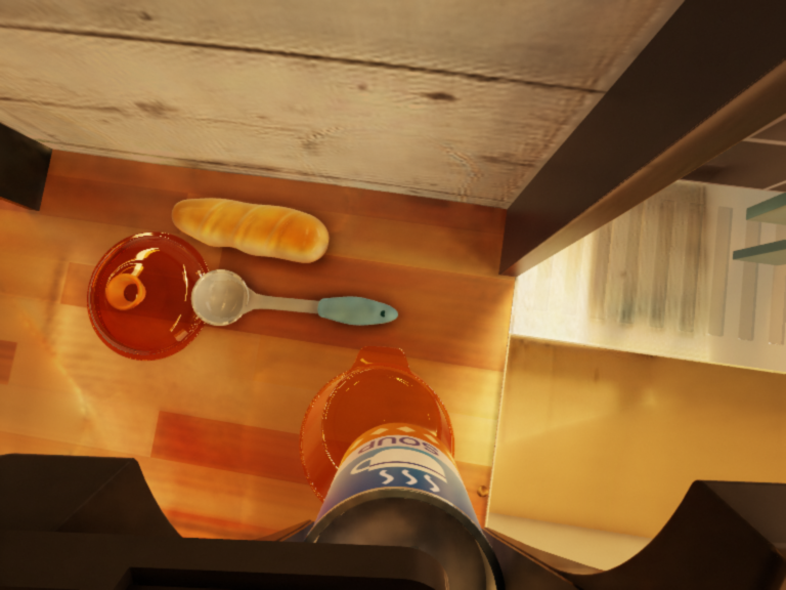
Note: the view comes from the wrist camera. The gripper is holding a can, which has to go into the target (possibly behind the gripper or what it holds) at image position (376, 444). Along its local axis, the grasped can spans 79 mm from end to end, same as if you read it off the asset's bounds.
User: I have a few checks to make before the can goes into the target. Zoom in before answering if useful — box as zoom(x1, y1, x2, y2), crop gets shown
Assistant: zoom(270, 270, 590, 590)
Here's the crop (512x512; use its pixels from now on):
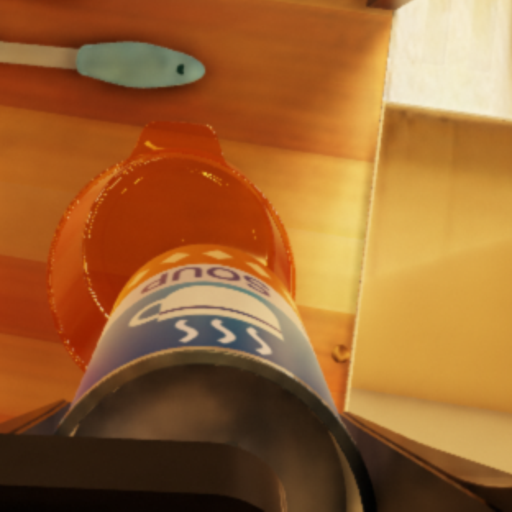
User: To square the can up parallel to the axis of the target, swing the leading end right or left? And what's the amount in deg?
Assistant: 1 deg right
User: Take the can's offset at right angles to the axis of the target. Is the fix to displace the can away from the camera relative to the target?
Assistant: No
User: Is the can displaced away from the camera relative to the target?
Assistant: Yes
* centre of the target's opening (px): (169, 278)
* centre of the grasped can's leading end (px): (205, 345)
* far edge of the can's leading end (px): (189, 448)
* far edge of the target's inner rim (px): (150, 402)
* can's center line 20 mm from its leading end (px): (204, 376)
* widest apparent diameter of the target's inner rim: 246 px
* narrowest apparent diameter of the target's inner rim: 236 px
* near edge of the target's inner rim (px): (188, 158)
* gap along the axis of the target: 2.5 mm
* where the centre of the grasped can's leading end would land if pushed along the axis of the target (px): (205, 341)
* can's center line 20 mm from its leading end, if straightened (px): (203, 376)
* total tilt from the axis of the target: 1 deg
